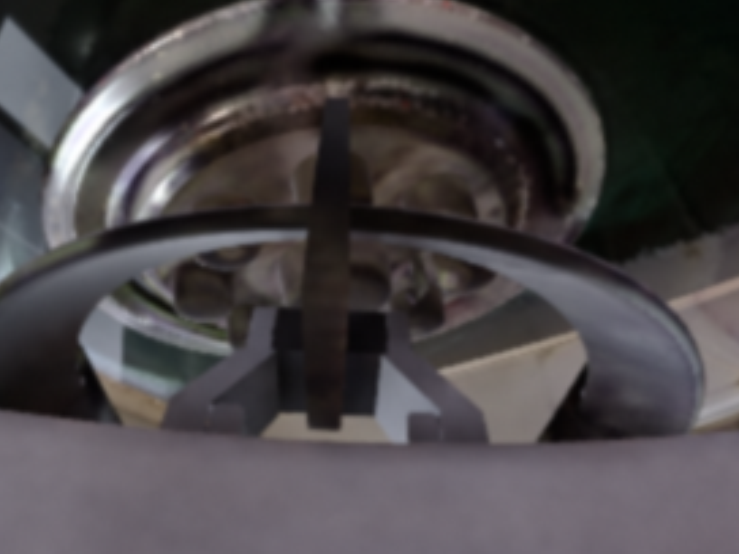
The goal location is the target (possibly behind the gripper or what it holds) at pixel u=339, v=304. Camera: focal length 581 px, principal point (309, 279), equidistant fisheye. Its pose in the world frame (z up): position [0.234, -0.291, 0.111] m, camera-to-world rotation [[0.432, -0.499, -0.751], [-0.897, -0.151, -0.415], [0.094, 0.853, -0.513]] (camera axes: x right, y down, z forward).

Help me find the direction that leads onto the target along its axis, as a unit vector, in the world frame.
[0.00, 0.00, -1.00]
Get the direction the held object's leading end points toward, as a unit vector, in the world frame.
[-0.06, -0.20, -0.98]
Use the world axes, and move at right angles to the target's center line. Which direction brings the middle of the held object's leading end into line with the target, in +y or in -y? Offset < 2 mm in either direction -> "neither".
-y
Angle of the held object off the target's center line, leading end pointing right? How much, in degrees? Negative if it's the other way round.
8
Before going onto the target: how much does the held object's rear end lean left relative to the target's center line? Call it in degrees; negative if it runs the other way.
8
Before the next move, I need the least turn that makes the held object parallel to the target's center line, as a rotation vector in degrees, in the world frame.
[11, -4, 0]
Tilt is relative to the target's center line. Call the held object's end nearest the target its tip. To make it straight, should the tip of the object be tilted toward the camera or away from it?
The tip should be tilted 9° toward the camera.
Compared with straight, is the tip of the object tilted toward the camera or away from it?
The tip is tilted 9° away from the camera.
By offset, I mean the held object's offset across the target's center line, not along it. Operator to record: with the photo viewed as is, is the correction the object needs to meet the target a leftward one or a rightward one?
Rightward
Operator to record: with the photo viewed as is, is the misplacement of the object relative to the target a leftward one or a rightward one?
Leftward
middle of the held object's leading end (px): (332, 357)
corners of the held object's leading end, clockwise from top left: (48, 341), (337, 84), (618, 361), (329, 467)
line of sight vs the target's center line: 62°
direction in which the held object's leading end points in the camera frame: [0.06, -0.77, 0.63]
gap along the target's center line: 22 mm
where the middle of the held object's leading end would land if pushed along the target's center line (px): (326, 305)
